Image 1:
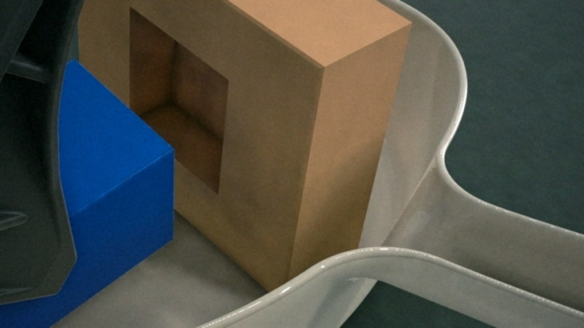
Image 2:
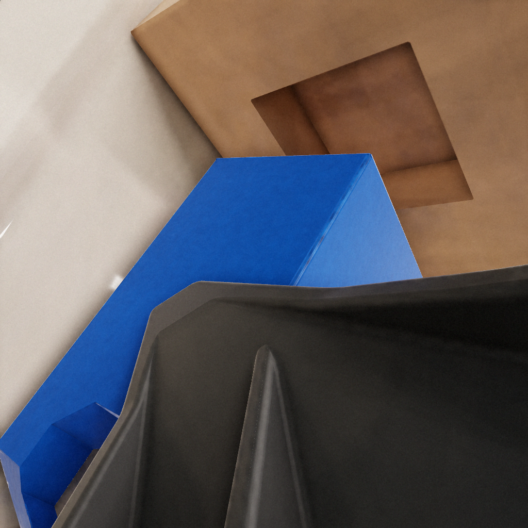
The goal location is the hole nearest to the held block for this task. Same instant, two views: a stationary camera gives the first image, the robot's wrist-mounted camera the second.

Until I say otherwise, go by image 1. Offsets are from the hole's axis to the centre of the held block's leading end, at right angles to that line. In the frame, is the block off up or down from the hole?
down
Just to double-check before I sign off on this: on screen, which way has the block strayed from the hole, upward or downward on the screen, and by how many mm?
Downward, 6.9 mm
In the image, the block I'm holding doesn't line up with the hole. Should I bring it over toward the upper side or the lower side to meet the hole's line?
upper
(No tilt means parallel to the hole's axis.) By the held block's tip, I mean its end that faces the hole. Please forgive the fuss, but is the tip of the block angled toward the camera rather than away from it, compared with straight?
Yes
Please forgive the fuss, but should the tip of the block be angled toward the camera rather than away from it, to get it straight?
No
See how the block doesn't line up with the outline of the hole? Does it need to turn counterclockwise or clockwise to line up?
counterclockwise
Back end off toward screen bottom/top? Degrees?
Toward screen bottom, 6°
